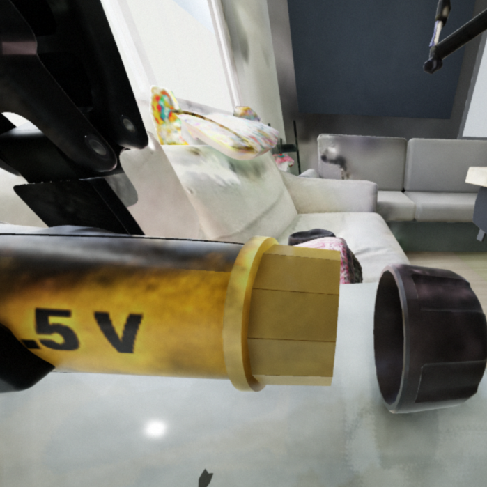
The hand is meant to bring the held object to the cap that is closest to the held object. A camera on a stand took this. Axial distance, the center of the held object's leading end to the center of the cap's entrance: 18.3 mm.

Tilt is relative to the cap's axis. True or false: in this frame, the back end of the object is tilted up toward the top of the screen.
True

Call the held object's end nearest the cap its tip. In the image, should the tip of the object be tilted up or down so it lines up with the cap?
up

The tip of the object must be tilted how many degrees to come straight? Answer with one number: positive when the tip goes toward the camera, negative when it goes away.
+3°

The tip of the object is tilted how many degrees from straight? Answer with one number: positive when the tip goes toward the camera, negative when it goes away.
-3°

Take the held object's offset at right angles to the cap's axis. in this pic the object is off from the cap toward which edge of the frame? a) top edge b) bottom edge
a

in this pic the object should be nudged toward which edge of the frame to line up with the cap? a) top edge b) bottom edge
b

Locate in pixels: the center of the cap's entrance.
(384, 334)

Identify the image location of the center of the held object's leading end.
(334, 316)

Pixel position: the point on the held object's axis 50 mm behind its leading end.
(181, 307)

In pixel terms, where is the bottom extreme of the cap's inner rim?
(385, 401)

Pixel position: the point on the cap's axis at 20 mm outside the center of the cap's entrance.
(330, 334)

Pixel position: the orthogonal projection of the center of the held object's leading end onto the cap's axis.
(334, 334)

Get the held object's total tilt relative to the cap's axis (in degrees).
4 degrees
